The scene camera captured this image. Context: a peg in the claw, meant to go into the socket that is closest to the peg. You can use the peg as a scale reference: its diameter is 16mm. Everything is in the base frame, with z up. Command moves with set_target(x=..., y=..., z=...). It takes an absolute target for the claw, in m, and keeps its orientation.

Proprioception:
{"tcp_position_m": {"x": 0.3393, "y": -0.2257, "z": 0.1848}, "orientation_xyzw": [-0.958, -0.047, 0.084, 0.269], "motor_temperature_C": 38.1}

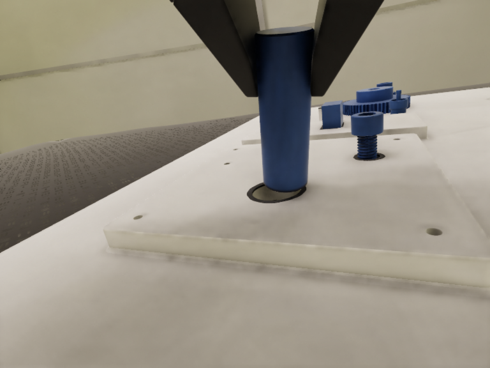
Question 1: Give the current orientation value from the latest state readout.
[-0.958, -0.047, 0.084, 0.269]

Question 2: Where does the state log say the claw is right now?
{"x": 0.3393, "y": -0.2257, "z": 0.1848}
